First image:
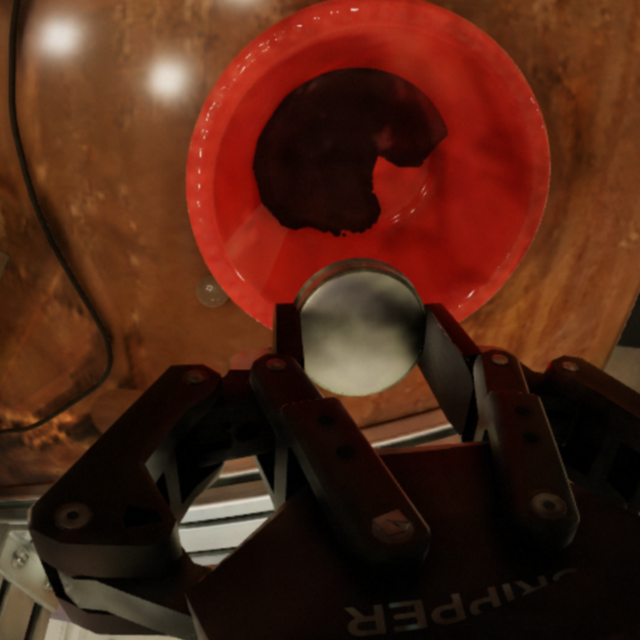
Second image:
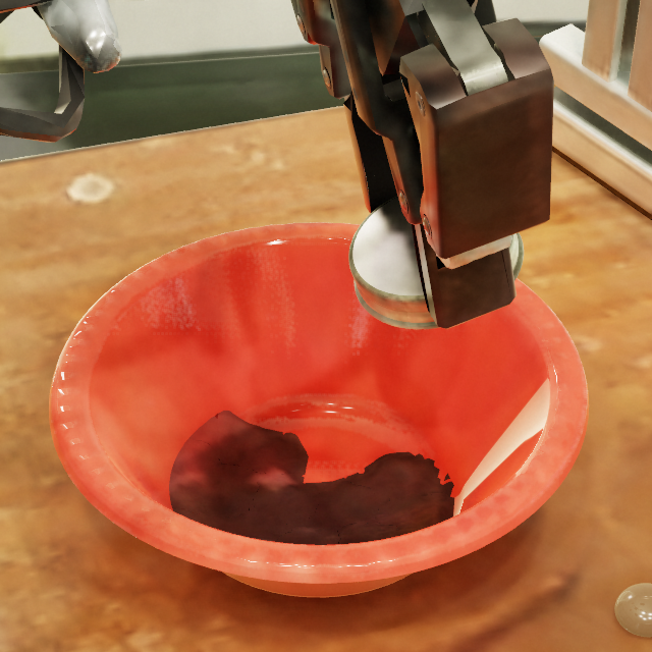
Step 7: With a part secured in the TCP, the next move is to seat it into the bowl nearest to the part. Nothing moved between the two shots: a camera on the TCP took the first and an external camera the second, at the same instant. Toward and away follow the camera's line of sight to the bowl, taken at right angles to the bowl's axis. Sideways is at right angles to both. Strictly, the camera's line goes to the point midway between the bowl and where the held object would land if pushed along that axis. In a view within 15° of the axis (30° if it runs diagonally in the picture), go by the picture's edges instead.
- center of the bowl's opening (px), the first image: (381, 197)
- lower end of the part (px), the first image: (356, 324)
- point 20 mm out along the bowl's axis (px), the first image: (392, 220)
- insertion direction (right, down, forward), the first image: [-0.01, -0.49, 0.87]
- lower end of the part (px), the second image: (439, 267)
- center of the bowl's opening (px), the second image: (317, 376)
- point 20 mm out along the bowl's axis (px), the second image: (318, 320)
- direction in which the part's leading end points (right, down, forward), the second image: [0.27, 0.68, 0.68]
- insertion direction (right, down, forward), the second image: [-0.01, 0.76, 0.65]
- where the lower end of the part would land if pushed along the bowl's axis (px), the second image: (431, 384)
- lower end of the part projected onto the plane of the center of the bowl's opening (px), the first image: (342, 263)

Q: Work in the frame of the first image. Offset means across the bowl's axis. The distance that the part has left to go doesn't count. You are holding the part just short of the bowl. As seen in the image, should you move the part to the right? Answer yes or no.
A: Yes

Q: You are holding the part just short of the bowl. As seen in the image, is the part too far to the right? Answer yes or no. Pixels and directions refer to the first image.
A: No

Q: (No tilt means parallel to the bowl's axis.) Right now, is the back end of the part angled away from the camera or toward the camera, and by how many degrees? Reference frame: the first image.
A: Toward the camera, 16 degrees

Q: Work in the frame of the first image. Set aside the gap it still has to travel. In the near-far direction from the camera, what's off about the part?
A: It's too far from the camera.

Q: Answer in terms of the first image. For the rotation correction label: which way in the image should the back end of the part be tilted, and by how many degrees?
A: Left, 7°

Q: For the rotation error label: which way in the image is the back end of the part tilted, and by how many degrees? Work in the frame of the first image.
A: Right, 7°

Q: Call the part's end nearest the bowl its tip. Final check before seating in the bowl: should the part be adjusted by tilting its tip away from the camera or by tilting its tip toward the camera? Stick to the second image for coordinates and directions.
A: It should be adjusted by tilting its tip 6° toward the camera.
